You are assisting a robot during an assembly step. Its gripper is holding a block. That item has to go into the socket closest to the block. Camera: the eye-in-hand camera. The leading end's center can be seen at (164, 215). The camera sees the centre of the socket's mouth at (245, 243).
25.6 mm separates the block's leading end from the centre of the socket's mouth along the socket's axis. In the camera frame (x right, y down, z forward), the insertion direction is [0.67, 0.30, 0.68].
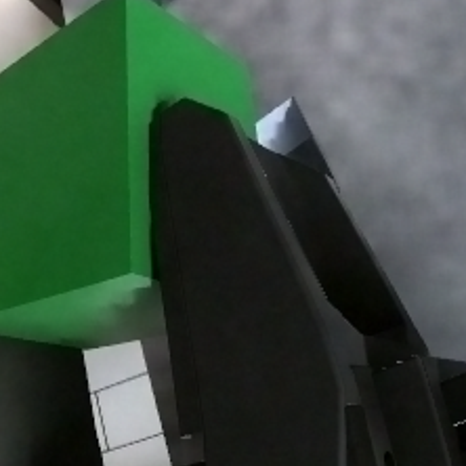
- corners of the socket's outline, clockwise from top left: (140, 206), (293, 95), (385, 291), (191, 391)
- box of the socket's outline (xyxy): [140, 95, 385, 391]
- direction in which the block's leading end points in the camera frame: [0.68, 0.31, 0.66]
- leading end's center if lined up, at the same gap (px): (155, 210)
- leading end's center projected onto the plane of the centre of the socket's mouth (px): (253, 248)
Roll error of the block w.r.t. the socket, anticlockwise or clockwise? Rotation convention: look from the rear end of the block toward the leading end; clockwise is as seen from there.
clockwise
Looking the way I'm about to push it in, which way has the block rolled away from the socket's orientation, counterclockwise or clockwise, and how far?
Clockwise, 15°.
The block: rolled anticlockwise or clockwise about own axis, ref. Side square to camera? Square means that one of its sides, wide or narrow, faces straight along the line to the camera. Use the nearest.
anticlockwise
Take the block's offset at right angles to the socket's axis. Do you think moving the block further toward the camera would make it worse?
Yes
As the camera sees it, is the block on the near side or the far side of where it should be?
the near side
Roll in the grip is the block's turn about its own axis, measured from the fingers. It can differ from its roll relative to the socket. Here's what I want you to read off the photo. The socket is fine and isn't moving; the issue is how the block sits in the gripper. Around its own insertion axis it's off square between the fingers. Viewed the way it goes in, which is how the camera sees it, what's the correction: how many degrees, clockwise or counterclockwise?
10 degrees counterclockwise
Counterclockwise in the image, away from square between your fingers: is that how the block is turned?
No
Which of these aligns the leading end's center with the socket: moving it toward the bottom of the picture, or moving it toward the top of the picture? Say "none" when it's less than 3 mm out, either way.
none
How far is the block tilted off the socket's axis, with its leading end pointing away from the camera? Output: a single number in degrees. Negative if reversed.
-1
